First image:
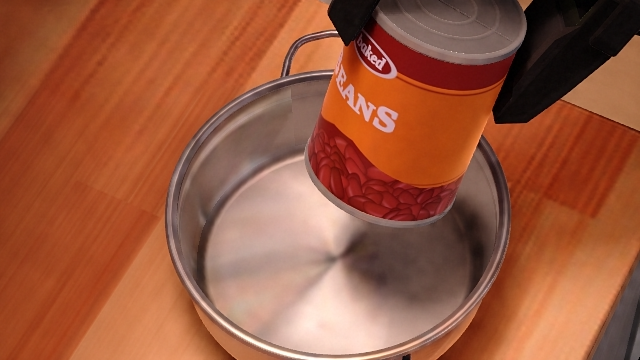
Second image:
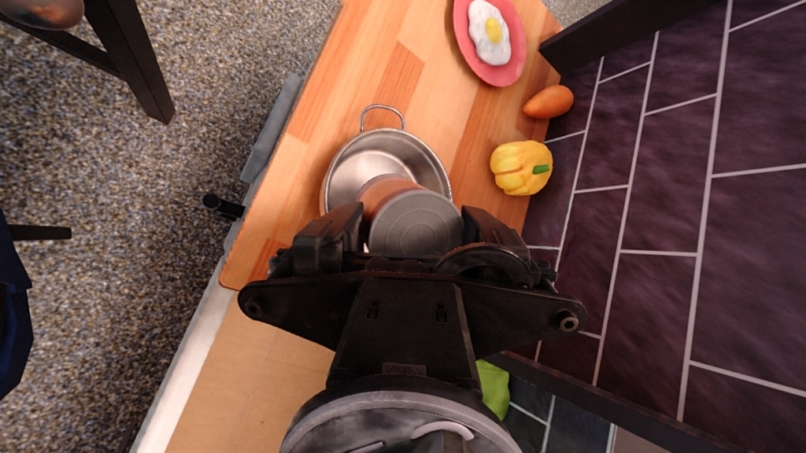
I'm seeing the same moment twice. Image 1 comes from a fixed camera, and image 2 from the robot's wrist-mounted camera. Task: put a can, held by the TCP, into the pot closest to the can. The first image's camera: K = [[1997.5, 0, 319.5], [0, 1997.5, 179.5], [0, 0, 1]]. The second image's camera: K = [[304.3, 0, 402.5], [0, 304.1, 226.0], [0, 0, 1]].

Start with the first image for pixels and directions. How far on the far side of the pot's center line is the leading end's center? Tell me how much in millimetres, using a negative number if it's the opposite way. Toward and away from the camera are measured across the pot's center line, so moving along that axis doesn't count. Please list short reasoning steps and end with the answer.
The first image: leading end at (379,173), pot at (337,209)
The second image: leading end at (388,209), pot at (396,201)
Let g be the gap along the axis, d the offset away from the first image's camera, and s the offset to the right in the first image
s ≈ 12.0 mm
In the first image it looks 9.8 mm out along the axis: 0.53 g + 0.85 d - 0.02 s = 9.8
In the second image it looks 4.0 mm across the axis (down is positive): 0.99 d - 0.12 s = 4.0
Solving: g = 10.1 mm, d = 5.5 mm
=> 5.5
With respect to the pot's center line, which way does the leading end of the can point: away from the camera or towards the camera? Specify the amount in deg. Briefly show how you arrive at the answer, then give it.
Leading end at (379,173)
50 mm back along its center line: (433,36)
If it were straight, that would be at (382,69)
The difference has a component of 42.5 px away from the camera
At about 3.08 px/mm, that's 42.5 / 3.08 = 13.8 mm
Its rear end leans asin(13.8 / 50) = 16° that way, so its leading end points towards the camera
=> 16° towards
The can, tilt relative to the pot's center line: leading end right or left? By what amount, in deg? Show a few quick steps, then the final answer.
Leading end at (379,173)
50 mm back along its center line: (433,36)
If it were straight, that would be at (382,69)
The difference has a component of 51.8 px right
At about 3.81 px/mm, that's 51.8 / 3.81 = 13.6 mm
Its rear end leans asin(13.6 / 50) = 16° that way, so its leading end points left
=> 16° left
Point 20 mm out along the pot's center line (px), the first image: (336,170)
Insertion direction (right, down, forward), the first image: [0.01, 0.54, 0.84]
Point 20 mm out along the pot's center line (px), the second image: (412,198)
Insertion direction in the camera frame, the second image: [-0.51, 0.02, 0.86]
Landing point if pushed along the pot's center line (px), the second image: (381,210)
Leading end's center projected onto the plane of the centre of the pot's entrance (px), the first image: (379,193)
